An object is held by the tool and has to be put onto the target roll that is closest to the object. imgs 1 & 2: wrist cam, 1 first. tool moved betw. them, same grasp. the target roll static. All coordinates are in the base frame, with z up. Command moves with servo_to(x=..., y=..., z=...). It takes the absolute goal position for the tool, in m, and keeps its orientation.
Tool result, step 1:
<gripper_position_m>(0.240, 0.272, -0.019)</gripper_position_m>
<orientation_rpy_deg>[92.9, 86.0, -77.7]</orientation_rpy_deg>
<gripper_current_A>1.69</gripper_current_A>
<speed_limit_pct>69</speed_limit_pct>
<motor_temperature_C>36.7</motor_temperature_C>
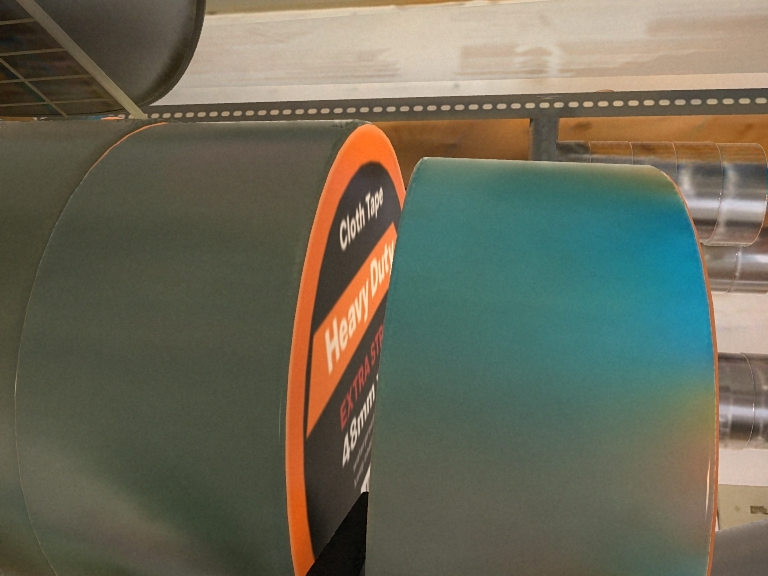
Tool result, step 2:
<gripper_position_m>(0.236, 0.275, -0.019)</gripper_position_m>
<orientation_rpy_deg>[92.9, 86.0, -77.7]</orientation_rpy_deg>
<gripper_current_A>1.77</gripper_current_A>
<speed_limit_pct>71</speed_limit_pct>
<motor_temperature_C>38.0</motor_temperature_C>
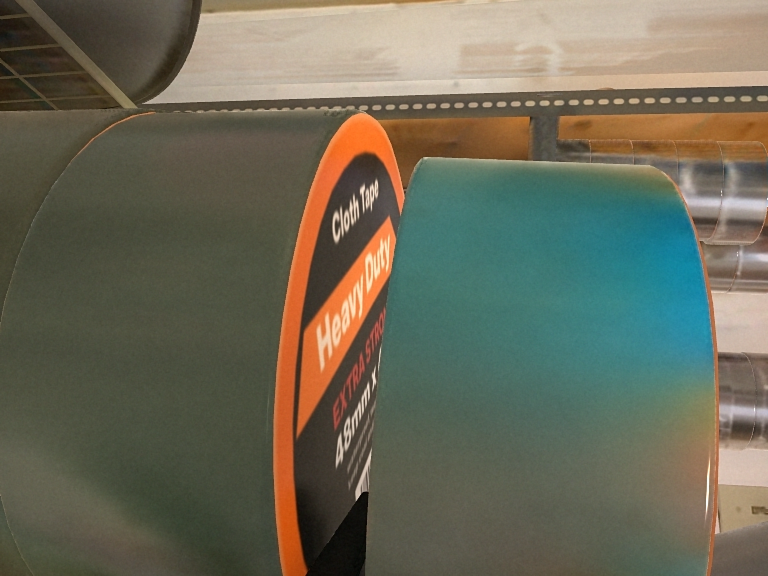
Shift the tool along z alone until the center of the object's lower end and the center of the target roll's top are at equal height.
servo_to(x=0.236, y=0.275, z=-0.028)
